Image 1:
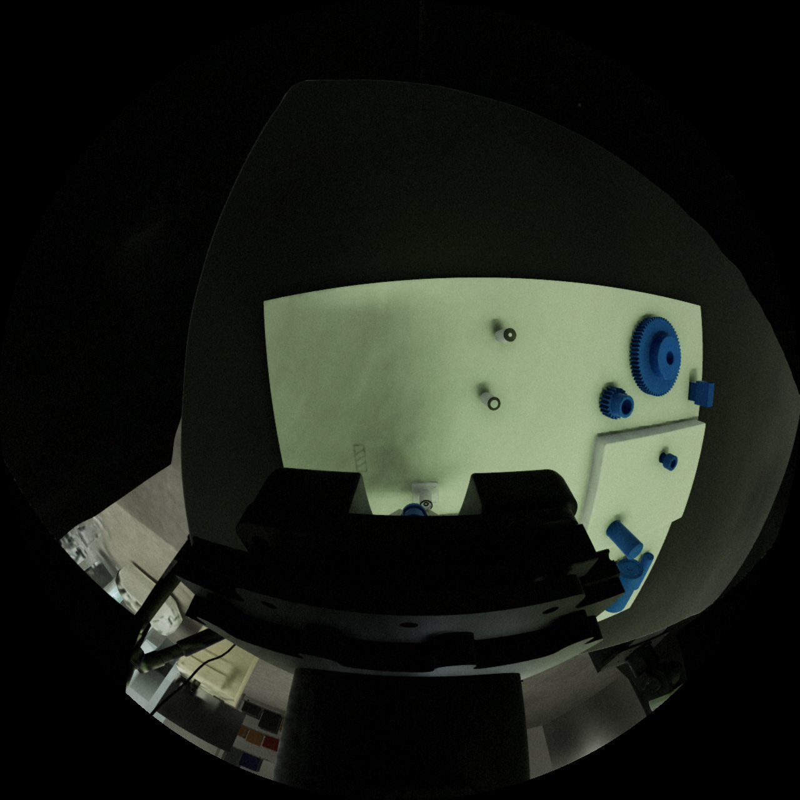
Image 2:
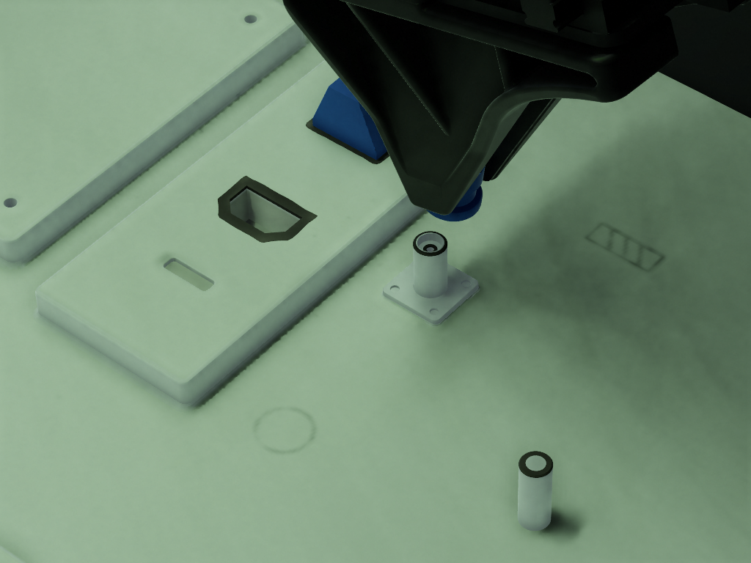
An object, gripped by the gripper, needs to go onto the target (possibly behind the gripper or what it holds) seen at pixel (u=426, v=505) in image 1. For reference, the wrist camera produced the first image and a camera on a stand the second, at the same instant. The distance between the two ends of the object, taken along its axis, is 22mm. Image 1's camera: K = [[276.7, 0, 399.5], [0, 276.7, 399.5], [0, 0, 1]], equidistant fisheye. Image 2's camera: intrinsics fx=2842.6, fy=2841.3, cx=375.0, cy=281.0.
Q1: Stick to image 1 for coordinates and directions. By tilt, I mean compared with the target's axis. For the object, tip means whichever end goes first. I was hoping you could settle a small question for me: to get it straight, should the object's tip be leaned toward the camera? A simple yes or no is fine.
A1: Yes
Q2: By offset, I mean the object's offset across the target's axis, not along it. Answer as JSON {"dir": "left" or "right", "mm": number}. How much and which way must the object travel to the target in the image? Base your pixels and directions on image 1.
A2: {"dir": "right", "mm": 7.7}
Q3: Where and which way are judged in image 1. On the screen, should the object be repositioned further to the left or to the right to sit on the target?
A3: It should be repositioned further to the right.
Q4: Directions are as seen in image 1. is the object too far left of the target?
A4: yes
